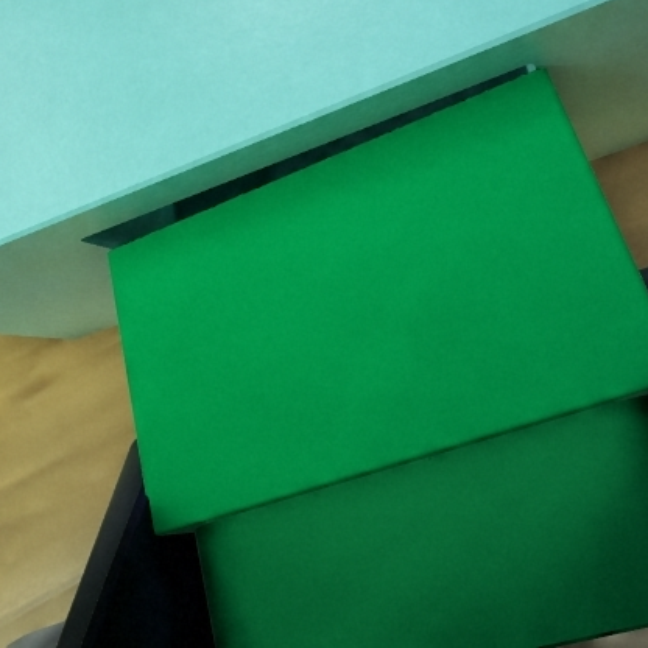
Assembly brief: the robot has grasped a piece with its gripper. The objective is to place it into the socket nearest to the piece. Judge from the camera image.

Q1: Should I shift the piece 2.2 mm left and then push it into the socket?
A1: Not yet. Swing the piece's rear end 7° farther from the camera, pivoting on its leading end. Then make that move, and guide it straight in.

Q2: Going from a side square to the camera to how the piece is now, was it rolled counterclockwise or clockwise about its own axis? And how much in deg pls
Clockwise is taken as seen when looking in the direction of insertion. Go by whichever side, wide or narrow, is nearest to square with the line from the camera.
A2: 13° counterclockwise
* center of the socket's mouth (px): [325, 186]
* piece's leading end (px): [345, 203]
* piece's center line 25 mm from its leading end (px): [396, 368]
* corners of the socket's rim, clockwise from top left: [77, 240], [533, 62], [553, 137], [189, 269]
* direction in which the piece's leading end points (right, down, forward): [-0.23, -0.88, 0.42]
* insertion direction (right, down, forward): [-0.24, -0.92, 0.31]
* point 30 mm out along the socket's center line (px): [383, 388]
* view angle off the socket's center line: 72°
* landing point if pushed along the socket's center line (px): [339, 182]
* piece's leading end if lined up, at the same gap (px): [331, 207]
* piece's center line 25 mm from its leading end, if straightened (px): [395, 371]
